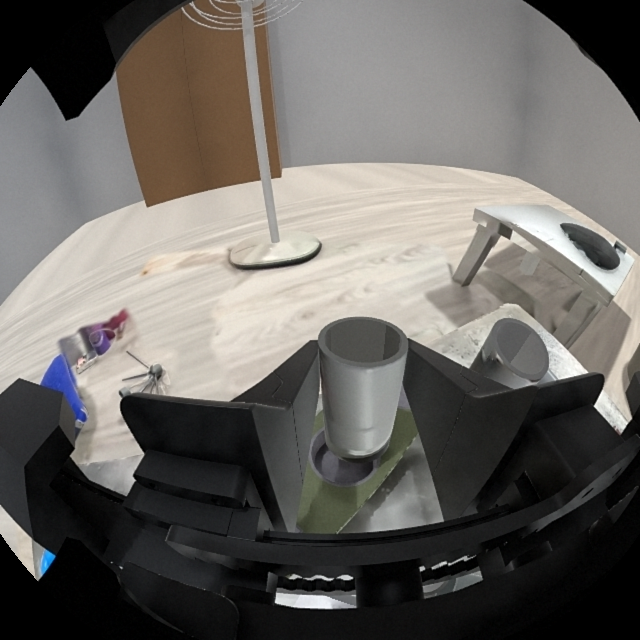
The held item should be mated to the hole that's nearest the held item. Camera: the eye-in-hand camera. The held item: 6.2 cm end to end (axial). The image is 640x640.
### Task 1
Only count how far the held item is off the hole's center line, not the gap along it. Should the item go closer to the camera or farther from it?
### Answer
Closer

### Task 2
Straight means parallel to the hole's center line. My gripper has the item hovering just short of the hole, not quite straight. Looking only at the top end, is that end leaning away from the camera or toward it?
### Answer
Away from the camera.

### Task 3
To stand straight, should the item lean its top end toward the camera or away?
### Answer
toward

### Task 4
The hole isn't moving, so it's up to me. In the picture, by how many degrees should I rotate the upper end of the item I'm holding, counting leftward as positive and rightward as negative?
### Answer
-2°

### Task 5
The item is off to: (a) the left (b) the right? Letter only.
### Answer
b

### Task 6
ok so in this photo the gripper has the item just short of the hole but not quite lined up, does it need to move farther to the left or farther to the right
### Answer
farther to the left
